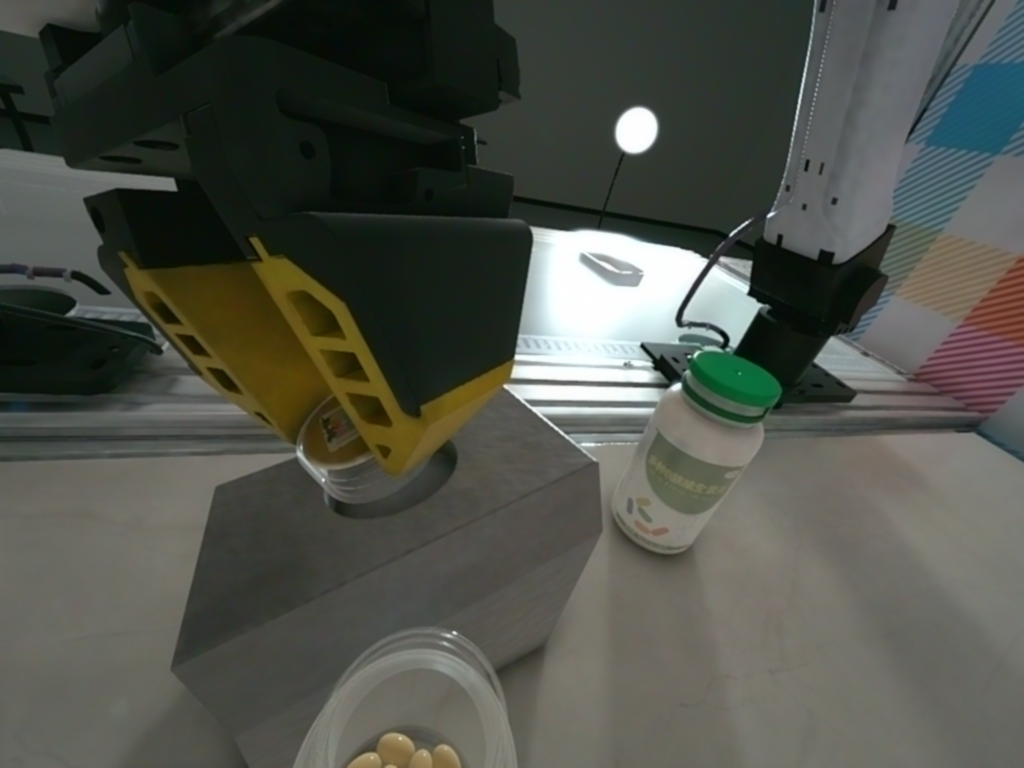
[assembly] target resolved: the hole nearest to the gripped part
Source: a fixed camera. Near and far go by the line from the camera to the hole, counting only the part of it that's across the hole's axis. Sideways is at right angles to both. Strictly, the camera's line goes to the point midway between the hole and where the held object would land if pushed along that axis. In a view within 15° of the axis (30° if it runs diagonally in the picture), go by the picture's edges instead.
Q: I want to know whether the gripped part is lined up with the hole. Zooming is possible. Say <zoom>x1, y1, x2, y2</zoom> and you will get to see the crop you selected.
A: <zoom>280, 370, 520, 610</zoom>
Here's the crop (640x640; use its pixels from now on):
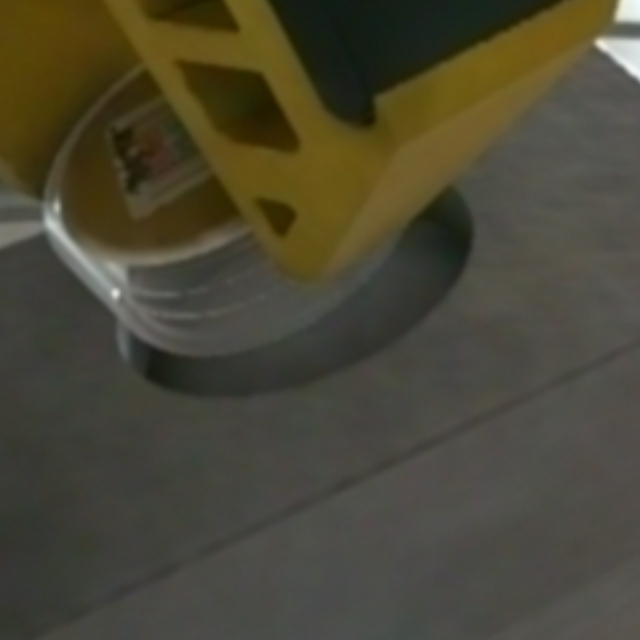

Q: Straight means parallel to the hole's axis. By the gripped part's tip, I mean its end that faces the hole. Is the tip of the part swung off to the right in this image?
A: Yes.

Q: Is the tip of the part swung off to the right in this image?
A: Yes.

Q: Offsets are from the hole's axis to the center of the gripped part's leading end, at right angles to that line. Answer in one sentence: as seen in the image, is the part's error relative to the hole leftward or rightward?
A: Its error is leftward.

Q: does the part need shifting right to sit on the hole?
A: yes

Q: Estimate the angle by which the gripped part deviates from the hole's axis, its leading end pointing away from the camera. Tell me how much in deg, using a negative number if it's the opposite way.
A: 10

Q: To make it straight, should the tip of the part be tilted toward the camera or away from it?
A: The tip should be tilted 10° toward the camera.

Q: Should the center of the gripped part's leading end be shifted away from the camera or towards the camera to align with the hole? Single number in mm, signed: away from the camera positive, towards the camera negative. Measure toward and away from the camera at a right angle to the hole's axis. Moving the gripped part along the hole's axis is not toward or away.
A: -2.1

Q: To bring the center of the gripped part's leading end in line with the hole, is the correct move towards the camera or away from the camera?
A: Towards

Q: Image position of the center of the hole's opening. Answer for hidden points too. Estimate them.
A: [300, 263]

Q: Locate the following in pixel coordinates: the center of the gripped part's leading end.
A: [270, 209]

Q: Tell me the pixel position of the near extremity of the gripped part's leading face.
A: [316, 320]

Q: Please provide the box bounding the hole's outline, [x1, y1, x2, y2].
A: [118, 162, 472, 396]

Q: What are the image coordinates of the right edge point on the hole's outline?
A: [464, 199]

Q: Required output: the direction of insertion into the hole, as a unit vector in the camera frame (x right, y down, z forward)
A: [0.14, 0.88, 0.46]

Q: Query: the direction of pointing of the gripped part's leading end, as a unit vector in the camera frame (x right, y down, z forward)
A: [0.25, 0.71, 0.65]

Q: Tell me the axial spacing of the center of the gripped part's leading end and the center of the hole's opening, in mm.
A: 7.4 mm
